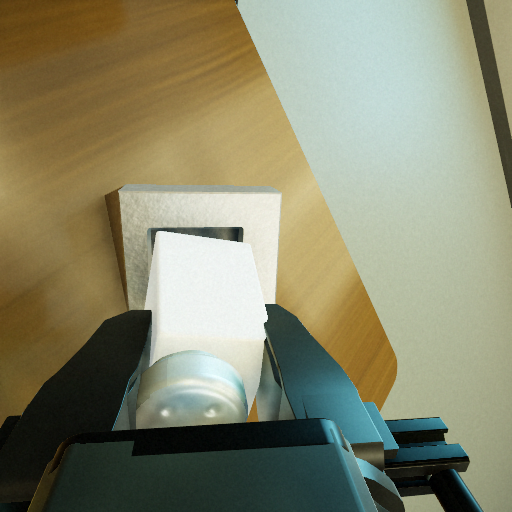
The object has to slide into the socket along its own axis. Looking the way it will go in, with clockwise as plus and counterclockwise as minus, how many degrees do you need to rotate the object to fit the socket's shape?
-9.8°
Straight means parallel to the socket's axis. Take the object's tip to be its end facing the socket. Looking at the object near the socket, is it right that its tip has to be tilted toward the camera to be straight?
No
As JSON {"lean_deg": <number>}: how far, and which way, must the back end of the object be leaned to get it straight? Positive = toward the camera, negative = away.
{"lean_deg": 7.9}
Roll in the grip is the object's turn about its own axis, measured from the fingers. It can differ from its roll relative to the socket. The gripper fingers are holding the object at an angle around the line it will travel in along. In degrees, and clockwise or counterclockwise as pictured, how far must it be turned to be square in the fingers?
8.9 degrees, counterclockwise
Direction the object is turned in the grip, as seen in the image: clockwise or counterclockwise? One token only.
clockwise
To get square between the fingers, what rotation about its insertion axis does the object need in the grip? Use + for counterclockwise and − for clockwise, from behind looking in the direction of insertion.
8.9°
